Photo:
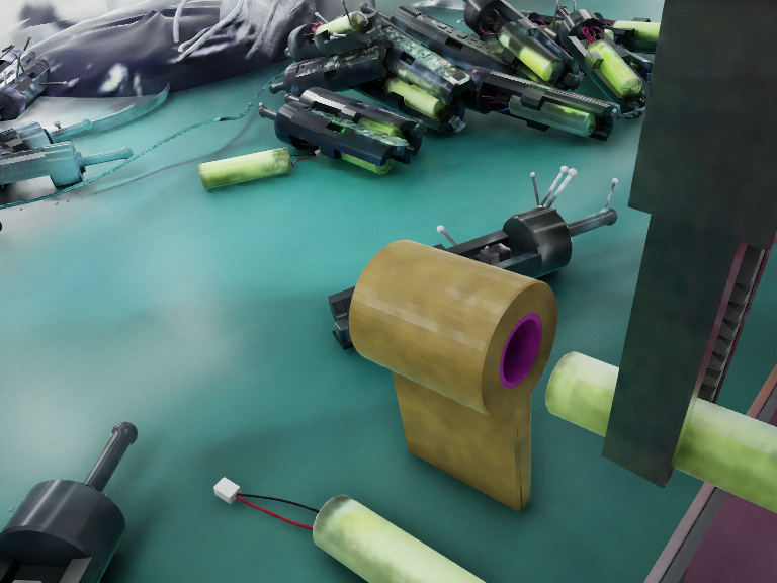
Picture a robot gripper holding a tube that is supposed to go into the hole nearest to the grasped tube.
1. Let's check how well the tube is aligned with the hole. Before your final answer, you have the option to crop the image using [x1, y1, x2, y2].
[407, 213, 777, 583]
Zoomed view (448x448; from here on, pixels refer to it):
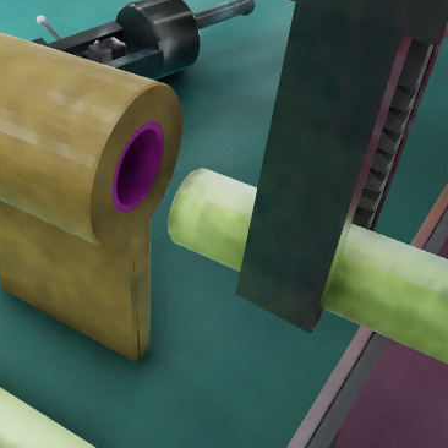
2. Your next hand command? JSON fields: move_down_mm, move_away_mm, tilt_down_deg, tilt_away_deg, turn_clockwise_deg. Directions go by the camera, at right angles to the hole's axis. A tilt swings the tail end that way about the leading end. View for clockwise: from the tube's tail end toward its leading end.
{"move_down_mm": -3.1, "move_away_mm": -1.5, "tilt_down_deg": 0, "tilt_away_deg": -1, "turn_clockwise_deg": 0}
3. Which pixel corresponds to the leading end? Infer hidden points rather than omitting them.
(184, 203)
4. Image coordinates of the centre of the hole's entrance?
(139, 167)
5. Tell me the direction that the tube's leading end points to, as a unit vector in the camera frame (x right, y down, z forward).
[-0.75, -0.29, 0.59]
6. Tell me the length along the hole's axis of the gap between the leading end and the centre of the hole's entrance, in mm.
10.1 mm
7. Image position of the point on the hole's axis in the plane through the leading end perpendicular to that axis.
(187, 186)
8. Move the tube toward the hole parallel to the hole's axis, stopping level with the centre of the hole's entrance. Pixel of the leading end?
(136, 184)
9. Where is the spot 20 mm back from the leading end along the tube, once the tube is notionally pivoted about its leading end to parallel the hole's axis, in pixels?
(292, 246)
